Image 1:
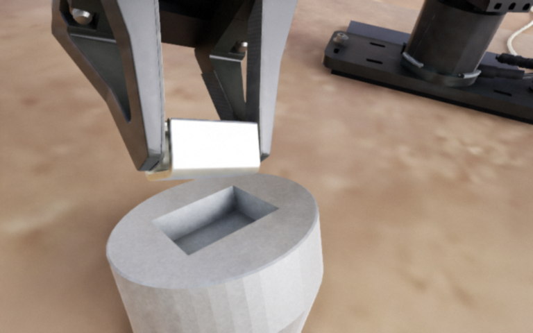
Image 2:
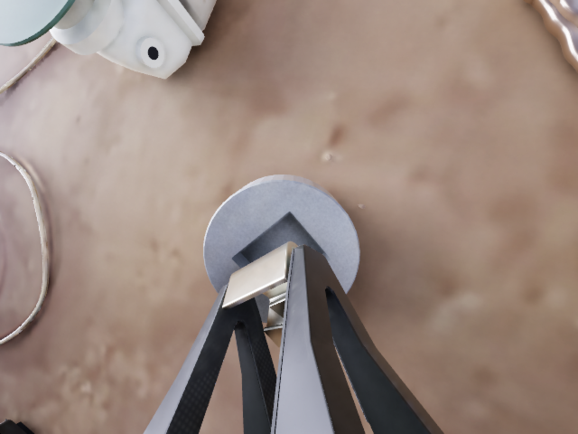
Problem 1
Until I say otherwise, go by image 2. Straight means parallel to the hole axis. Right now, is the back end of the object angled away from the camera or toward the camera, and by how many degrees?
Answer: Away from the camera, 25.6 degrees

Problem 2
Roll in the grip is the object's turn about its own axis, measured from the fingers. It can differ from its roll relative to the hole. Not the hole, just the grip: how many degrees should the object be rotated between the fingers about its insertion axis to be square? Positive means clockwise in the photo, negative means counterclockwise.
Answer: 1.9°

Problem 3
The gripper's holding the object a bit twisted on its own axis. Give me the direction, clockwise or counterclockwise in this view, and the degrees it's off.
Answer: Counterclockwise, 1.9°

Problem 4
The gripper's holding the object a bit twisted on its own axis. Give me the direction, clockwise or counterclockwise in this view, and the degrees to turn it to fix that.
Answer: Clockwise, 1.9°

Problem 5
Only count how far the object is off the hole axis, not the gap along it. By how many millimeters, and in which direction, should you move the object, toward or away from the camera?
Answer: 2.6 mm away from the camera

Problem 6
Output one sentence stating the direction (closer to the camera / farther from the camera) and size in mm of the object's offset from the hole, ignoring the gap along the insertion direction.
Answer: The object is 2.6 mm closer to the camera.

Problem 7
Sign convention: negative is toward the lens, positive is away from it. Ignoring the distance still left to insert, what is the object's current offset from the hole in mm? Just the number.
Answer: -2.6
